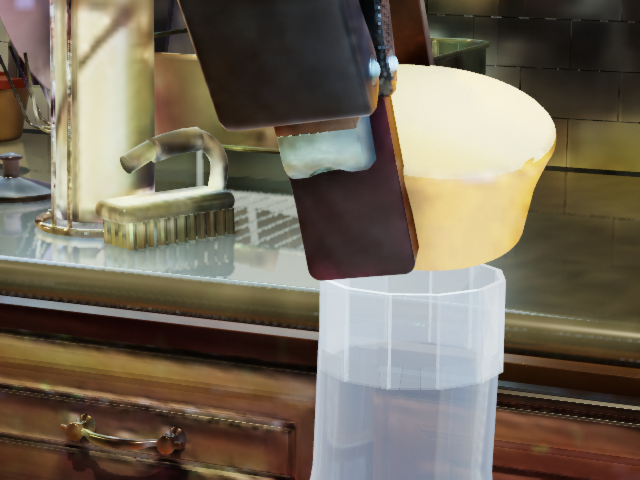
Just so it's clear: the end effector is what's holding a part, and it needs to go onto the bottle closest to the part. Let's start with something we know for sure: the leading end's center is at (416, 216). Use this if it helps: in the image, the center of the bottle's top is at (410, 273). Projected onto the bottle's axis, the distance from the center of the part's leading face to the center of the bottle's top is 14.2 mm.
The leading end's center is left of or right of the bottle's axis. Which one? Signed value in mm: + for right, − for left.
1

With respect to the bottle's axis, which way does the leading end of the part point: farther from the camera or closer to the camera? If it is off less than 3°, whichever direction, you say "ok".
Farther

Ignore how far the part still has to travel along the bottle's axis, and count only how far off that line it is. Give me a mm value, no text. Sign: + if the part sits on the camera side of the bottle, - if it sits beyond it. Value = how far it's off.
8

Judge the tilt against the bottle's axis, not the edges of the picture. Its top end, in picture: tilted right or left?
right
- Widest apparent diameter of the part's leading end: 214 px
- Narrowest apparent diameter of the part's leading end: 103 px
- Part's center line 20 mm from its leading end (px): (425, 131)
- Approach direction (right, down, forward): [-0.01, 0.98, 0.20]
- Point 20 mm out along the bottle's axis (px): (412, 183)
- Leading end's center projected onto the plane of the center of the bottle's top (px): (415, 281)
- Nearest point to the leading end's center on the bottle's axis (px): (411, 209)
